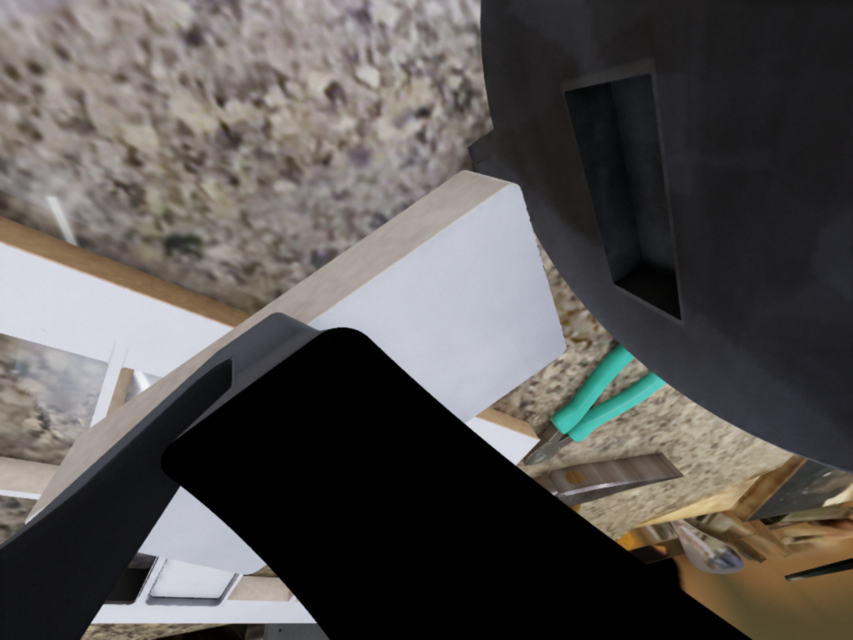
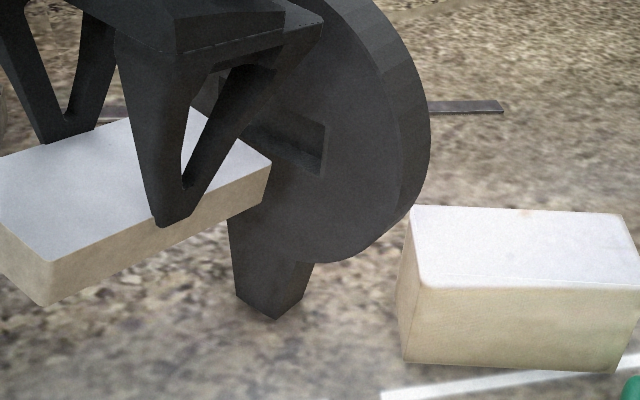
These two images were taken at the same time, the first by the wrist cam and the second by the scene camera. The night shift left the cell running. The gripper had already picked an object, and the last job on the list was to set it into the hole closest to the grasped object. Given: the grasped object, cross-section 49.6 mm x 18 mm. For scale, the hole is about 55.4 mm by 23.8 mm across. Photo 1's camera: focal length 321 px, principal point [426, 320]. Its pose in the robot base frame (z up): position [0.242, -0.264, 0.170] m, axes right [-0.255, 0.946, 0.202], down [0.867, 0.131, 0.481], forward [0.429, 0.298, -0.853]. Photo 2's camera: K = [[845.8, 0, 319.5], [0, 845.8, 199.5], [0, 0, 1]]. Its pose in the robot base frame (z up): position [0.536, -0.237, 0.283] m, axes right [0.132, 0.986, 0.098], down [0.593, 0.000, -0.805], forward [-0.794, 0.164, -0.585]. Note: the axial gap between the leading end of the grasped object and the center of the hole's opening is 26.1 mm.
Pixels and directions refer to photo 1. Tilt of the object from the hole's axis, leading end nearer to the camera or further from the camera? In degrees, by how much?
further, 7°

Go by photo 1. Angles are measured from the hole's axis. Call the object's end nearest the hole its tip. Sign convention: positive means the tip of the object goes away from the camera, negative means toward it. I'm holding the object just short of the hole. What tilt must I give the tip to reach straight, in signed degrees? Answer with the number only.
-7

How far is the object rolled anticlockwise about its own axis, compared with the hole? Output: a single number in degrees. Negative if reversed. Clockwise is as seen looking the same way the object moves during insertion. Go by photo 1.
-7

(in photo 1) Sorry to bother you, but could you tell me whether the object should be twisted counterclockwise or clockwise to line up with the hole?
Counterclockwise

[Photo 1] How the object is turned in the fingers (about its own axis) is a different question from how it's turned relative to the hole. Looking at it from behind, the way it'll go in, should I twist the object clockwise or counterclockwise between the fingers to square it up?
counterclockwise

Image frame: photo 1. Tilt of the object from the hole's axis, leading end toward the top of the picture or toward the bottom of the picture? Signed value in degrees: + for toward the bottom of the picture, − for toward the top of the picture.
-3

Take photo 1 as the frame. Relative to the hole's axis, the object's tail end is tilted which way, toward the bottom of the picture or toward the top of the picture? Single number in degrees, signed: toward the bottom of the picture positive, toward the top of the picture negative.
3
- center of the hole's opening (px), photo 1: [625, 212]
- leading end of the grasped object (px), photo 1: [524, 267]
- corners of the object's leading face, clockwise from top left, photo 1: [469, 166], [519, 178], [568, 349], [527, 316]
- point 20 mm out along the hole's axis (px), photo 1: [549, 259]
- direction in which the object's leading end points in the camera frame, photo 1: [0.82, -0.57, 0.02]
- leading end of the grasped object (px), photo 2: [222, 149]
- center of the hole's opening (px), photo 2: [268, 125]
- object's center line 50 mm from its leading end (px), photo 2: [124, 188]
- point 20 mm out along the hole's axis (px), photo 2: [235, 144]
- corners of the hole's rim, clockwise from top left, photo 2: [218, 75], [325, 126], [319, 176], [217, 124]
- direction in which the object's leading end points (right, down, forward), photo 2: [0.59, -0.31, 0.74]
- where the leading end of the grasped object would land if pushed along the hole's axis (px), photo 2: [265, 125]
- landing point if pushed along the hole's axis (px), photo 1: [622, 206]
